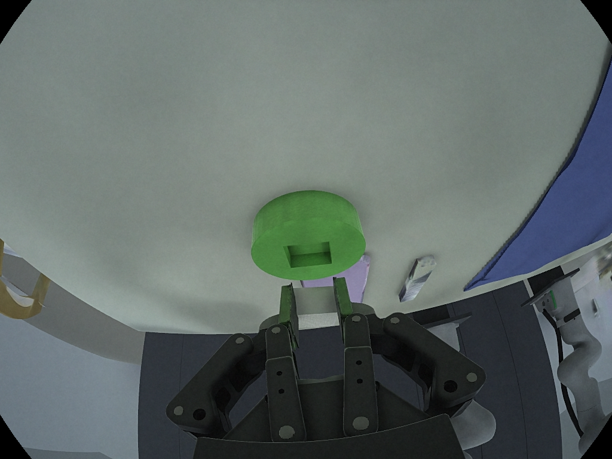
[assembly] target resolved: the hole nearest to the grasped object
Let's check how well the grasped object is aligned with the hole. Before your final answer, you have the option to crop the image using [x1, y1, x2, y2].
[240, 200, 380, 340]
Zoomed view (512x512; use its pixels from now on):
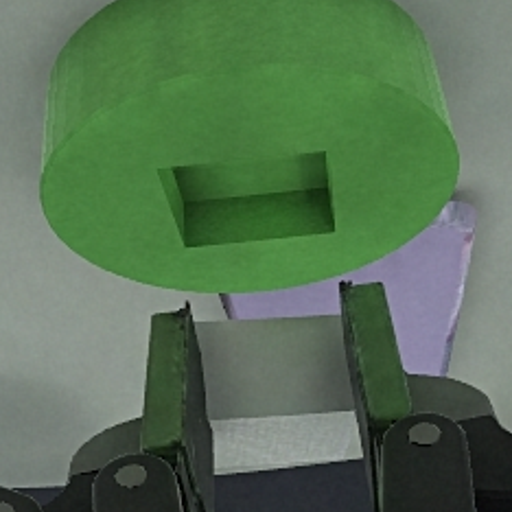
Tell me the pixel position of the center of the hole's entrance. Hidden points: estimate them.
(252, 203)
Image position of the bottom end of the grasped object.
(265, 349)
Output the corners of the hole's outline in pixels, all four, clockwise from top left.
(157, 168), (335, 149), (334, 232), (179, 248)
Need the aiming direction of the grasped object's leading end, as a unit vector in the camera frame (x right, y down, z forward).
[-0.08, -0.75, 0.65]
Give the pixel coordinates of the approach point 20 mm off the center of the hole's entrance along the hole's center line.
(260, 288)
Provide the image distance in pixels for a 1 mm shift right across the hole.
4.7
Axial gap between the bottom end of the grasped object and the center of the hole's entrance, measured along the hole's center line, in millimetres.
30 mm
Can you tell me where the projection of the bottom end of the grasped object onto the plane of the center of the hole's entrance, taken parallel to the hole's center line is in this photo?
(254, 224)
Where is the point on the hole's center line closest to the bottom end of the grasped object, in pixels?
(264, 331)
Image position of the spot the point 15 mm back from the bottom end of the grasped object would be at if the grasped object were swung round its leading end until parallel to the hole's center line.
(272, 418)
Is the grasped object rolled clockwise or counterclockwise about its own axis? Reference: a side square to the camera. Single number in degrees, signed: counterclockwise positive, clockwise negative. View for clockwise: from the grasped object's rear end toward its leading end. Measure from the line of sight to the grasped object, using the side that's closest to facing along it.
-7
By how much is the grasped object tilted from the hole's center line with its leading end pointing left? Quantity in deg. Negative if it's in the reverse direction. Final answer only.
+1
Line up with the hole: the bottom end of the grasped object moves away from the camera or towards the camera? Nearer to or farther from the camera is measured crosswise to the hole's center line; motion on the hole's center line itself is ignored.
Towards
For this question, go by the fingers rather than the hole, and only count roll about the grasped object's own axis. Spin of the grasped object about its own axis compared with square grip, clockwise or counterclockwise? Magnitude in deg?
10° clockwise
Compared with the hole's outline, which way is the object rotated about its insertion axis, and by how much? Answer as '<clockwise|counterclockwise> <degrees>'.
clockwise 8
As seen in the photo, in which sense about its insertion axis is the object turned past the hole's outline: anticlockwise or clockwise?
clockwise
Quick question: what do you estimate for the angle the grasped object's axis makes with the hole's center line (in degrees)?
4
